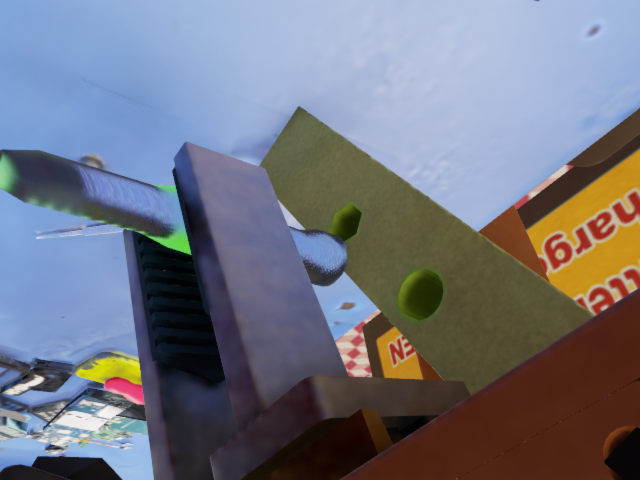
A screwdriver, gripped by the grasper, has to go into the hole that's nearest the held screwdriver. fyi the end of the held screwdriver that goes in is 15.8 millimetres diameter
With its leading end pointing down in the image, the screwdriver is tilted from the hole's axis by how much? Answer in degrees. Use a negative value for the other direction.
-7.3
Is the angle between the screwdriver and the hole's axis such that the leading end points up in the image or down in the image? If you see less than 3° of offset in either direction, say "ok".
up
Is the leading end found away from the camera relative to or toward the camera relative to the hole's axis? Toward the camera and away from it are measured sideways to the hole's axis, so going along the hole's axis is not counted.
away
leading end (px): x=334, y=262
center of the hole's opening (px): x=420, y=294
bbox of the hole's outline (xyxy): [398, 269, 442, 320]
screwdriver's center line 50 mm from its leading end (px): x=187, y=220
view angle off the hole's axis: 39.3°
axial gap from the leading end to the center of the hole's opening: 35 mm
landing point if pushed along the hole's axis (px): x=403, y=295
